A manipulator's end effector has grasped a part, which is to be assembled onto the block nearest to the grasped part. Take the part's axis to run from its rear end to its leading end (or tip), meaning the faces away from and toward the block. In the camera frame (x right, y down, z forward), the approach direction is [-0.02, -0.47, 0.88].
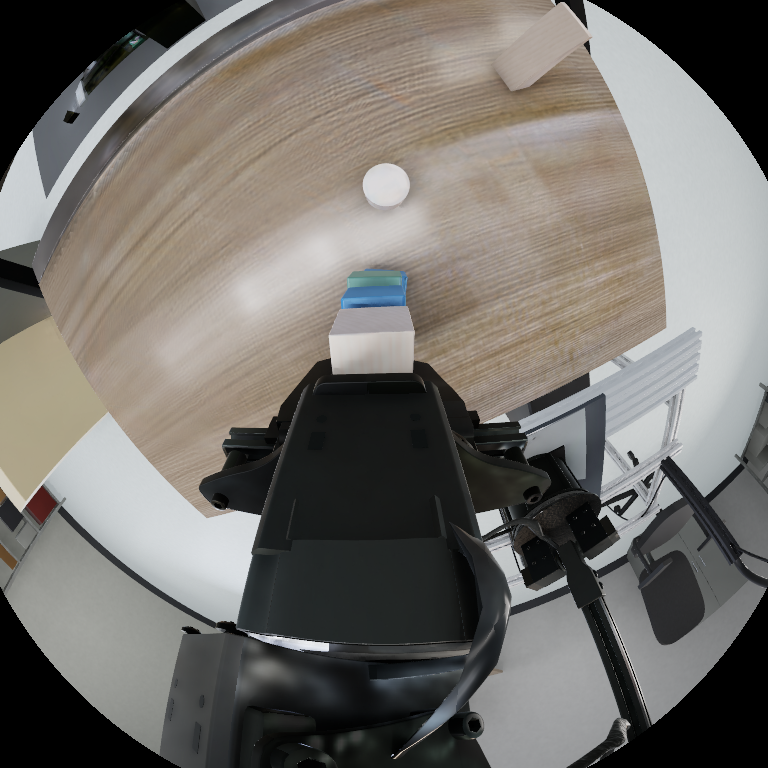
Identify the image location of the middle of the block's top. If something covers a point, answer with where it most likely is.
(375, 360)
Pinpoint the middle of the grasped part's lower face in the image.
(375, 367)
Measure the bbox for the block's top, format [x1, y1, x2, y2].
[339, 295, 406, 414]
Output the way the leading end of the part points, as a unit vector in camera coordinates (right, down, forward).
[-0.01, -0.53, 0.85]
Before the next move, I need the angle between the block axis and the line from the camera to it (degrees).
23.6
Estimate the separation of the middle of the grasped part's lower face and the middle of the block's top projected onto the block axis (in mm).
4.6
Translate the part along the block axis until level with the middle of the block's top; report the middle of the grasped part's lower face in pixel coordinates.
(375, 363)
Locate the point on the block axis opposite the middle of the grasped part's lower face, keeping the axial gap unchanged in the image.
(374, 363)
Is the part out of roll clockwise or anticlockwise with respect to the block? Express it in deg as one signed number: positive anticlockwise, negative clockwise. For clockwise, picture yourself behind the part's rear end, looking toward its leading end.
-0.4
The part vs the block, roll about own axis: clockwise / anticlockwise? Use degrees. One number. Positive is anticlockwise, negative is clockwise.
-0.4
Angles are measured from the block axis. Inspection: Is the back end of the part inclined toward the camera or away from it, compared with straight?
The back end is inclined 4.0° away from the camera.
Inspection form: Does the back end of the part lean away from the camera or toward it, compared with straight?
The back end leans 4.0° away from the camera.
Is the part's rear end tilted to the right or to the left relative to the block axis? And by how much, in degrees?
0.2° left
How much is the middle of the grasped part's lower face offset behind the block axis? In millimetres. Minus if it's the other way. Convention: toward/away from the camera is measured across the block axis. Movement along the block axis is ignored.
2.1
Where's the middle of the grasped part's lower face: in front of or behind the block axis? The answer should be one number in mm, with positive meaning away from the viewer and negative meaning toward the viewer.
2.1
